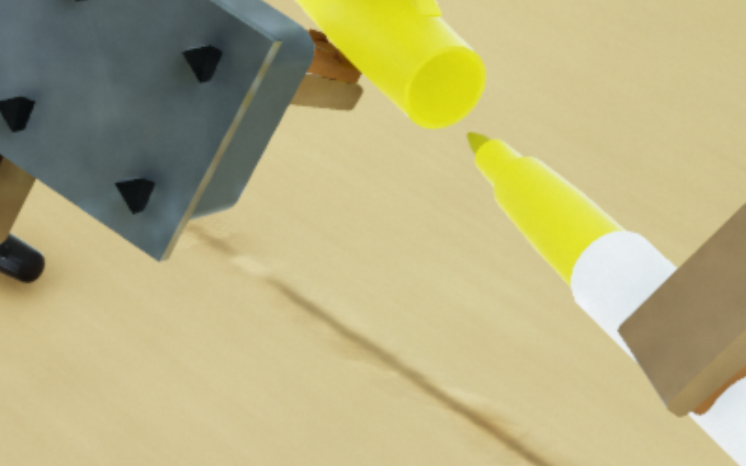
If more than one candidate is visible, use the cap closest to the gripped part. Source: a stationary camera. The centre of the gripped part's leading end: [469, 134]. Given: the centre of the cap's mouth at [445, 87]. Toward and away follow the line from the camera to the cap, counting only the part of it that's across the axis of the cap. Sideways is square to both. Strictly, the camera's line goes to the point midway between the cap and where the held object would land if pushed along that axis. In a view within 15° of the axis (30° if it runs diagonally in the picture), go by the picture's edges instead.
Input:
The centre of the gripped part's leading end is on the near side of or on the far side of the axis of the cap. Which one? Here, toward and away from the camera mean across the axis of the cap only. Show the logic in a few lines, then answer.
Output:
Leading end at [469, 134], cap at [445, 87]
Gap along the axis ≈ 3.8 mm
Pushed straight in, it lands at [456, 121]
Its miss has a component of 31.8 px to the far side
Scale that way ≈ 5.27 px/mm
Offset = 31.8 / 5.27 = 6.0 mm
So: Far side
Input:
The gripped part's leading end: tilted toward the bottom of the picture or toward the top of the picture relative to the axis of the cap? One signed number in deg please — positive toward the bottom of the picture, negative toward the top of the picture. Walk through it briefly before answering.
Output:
Leading end at [469, 134]
30 mm back along its center line: [582, 244]
If it were straight, that would be at [581, 244]
The difference has a component of 1.6 px toward the top of the picture
At about 7.61 px/mm, that's 1.6 / 7.61 = 0.2 mm
Its rear end leans asin(0.2 / 30) = 0° that way
So: 0
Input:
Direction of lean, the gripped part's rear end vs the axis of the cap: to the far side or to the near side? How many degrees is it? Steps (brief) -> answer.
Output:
If it were straight, the gripped part would be seen about 43° from end-on
It's seen about 43° from end-on
Its rear end leans 43 - 43 = 0°
So: 0°
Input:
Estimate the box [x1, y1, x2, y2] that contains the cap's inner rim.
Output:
[408, 51, 481, 123]
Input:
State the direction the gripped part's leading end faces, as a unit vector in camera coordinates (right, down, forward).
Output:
[-0.54, -0.52, 0.66]
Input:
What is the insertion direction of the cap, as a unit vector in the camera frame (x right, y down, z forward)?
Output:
[-0.53, -0.52, 0.67]
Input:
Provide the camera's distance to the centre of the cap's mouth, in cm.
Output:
27.1 cm
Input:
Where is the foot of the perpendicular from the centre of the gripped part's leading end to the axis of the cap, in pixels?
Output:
[458, 100]
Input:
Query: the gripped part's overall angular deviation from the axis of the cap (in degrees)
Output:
1
